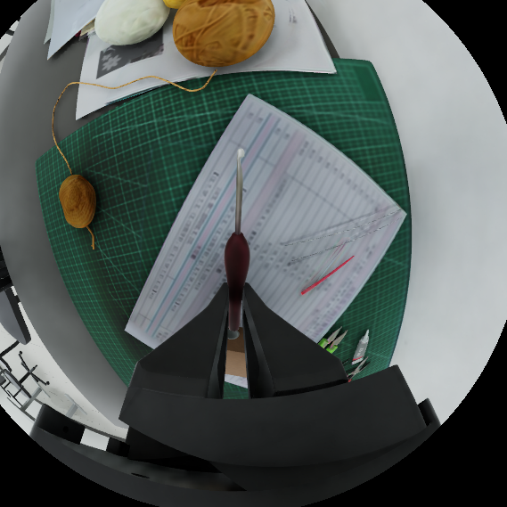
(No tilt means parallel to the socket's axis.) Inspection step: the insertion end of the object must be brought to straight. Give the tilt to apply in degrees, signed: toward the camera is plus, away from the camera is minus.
12°
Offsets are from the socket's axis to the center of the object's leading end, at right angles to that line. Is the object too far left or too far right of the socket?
right
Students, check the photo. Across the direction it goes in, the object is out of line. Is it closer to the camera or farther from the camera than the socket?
Farther
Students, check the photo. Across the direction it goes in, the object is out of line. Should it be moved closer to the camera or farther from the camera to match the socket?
Closer
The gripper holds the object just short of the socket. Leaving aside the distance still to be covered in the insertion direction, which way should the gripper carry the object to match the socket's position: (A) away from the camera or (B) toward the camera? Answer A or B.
B
